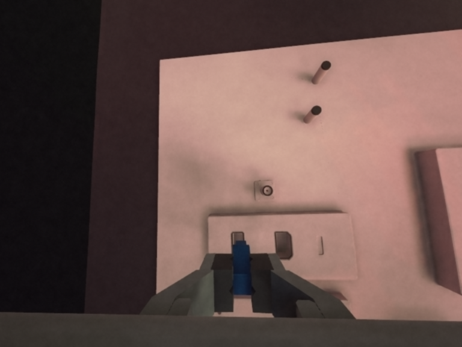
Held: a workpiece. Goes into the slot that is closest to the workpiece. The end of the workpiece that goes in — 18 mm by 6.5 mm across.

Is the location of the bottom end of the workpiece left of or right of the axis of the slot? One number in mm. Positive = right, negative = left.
2.7
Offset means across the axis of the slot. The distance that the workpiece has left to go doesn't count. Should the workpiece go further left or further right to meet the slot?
left
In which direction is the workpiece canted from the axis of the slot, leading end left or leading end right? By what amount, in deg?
left, 1.8°
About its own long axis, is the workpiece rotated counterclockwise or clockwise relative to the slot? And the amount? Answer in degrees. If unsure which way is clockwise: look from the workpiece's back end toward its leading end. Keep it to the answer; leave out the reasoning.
clockwise, 0.2°
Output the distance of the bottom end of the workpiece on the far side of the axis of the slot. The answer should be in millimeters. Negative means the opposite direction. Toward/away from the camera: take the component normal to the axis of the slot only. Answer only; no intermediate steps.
-6.0
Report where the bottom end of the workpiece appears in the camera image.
(241, 254)
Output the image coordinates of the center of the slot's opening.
(238, 245)
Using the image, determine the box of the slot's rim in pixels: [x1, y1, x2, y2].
[232, 233, 243, 258]
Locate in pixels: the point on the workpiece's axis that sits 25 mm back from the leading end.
(242, 282)
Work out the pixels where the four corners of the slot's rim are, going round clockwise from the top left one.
(232, 233), (242, 233), (243, 258), (233, 258)
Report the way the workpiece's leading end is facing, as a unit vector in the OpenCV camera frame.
[0.05, 0.02, 1.00]
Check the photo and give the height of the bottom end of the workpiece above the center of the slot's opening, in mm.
30.2 mm
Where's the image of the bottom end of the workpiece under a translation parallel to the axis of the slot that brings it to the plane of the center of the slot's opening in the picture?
(241, 238)
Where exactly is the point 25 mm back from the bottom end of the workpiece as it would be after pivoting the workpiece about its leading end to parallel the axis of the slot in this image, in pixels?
(241, 278)
